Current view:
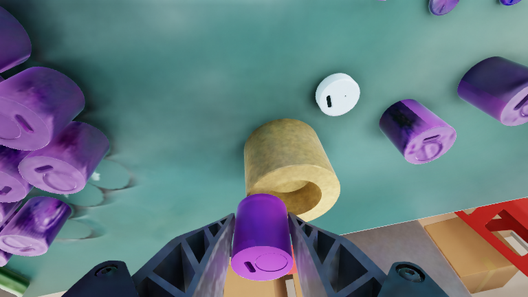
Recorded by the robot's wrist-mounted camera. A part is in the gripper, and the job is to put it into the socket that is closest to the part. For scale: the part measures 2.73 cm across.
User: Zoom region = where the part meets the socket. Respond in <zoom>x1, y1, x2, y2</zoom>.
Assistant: <zoom>140, 90, 330, 280</zoom>
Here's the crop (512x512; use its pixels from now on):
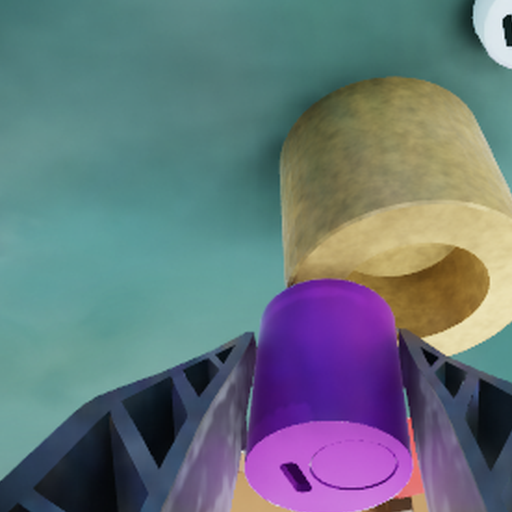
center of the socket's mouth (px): (413, 295)
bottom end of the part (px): (327, 326)
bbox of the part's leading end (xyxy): [260, 277, 394, 370]
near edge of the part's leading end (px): (316, 278)
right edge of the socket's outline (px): (490, 282)
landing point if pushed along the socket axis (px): (326, 315)
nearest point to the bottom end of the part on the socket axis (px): (416, 306)
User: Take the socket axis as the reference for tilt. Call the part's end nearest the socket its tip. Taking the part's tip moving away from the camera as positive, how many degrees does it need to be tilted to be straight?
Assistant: -7°
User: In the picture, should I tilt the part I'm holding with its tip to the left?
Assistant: Yes
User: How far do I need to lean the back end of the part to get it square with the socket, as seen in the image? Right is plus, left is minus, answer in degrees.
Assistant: 4°
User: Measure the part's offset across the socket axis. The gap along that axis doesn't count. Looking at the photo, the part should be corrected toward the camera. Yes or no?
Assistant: Yes
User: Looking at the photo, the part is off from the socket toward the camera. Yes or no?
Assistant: No
